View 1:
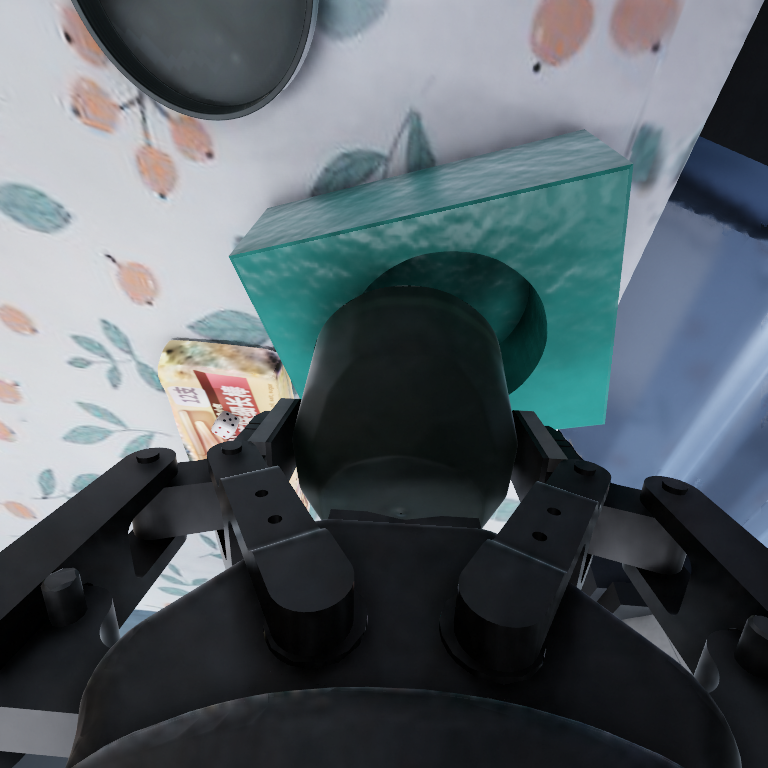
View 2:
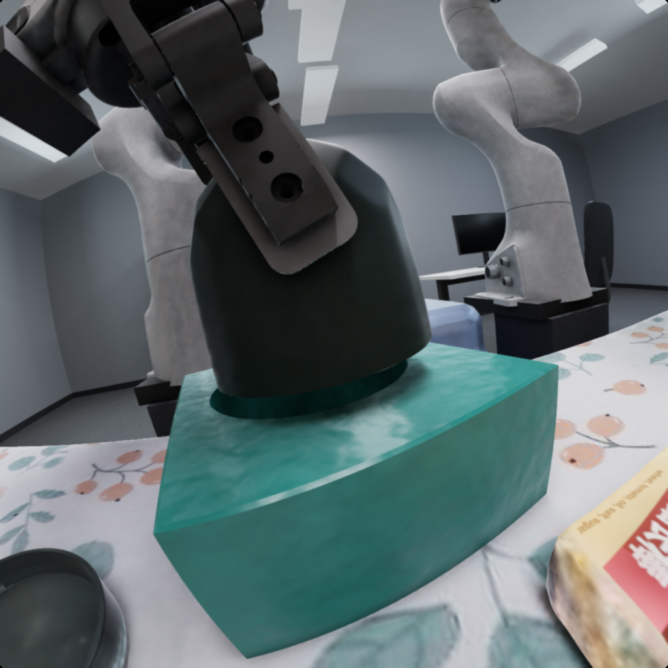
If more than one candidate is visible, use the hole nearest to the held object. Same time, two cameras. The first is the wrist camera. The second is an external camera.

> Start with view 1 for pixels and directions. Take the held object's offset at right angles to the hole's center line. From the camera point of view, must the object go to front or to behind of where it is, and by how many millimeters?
To front, 6 mm

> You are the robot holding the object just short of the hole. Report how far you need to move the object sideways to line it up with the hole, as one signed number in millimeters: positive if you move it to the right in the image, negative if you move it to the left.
+16 mm

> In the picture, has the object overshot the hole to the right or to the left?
It has overshot to the left.

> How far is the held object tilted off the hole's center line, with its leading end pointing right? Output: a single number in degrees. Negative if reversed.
-1

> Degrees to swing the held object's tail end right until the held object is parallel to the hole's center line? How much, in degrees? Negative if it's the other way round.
-1

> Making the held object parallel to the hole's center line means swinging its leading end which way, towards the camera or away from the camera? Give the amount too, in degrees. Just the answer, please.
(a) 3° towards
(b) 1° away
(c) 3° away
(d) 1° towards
a
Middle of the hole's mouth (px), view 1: (445, 344)
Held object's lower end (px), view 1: (406, 372)
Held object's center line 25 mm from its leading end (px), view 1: (404, 413)
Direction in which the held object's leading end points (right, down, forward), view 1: [0.06, -0.61, 0.79]
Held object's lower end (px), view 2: (323, 353)
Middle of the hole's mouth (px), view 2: (307, 375)
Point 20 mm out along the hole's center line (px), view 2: (297, 327)
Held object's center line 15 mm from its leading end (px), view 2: (313, 312)
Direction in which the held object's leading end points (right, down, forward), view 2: [0.23, 0.96, 0.16]
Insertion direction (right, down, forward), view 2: [0.18, 0.97, 0.17]
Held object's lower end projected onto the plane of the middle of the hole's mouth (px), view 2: (328, 382)
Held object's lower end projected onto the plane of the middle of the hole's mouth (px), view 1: (406, 356)

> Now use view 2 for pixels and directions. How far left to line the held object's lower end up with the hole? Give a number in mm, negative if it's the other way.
8

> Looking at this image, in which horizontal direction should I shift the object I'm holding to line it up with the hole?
To the left.
